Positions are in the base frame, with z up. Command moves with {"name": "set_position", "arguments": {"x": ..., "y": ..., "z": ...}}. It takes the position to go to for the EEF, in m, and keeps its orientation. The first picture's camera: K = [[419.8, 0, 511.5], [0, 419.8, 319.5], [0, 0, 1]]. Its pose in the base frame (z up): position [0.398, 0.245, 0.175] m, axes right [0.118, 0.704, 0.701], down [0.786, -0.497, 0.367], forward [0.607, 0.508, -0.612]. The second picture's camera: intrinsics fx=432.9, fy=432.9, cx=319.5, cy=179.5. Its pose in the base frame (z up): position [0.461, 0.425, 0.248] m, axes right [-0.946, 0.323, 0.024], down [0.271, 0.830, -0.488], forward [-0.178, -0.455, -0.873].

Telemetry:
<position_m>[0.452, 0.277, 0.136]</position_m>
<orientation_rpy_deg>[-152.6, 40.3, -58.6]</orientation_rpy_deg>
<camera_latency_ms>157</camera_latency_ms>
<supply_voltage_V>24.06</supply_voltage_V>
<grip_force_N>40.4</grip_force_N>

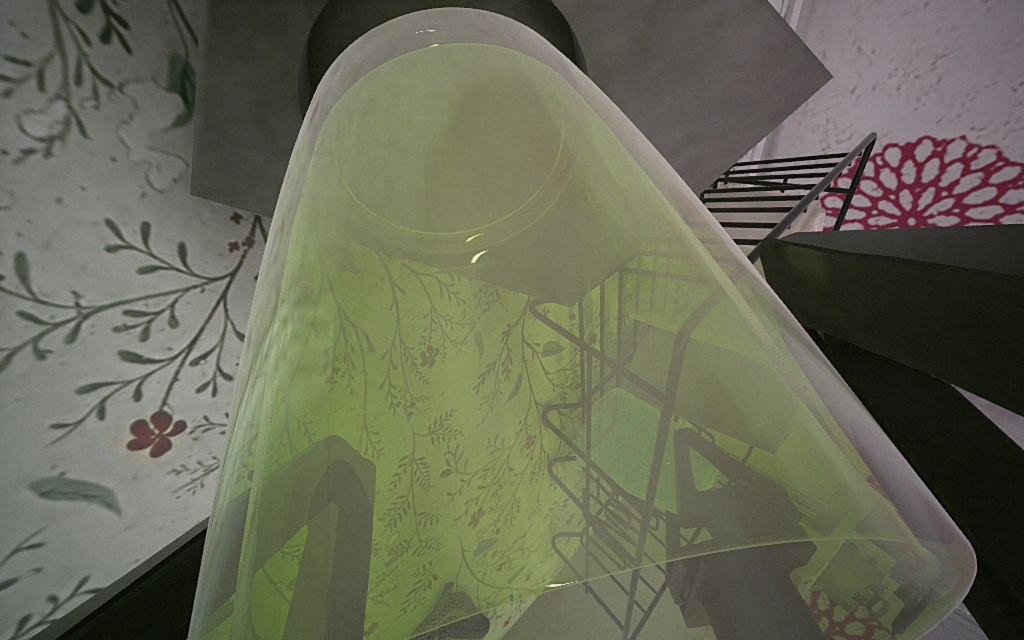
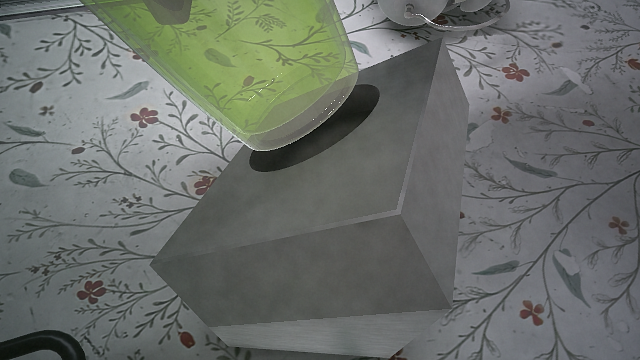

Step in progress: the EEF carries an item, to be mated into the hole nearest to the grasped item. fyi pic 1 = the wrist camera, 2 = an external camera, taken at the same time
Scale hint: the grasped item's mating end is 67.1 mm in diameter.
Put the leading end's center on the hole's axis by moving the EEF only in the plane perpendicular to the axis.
{"name": "set_position", "arguments": {"x": 0.453, "y": 0.277, "z": 0.136}}
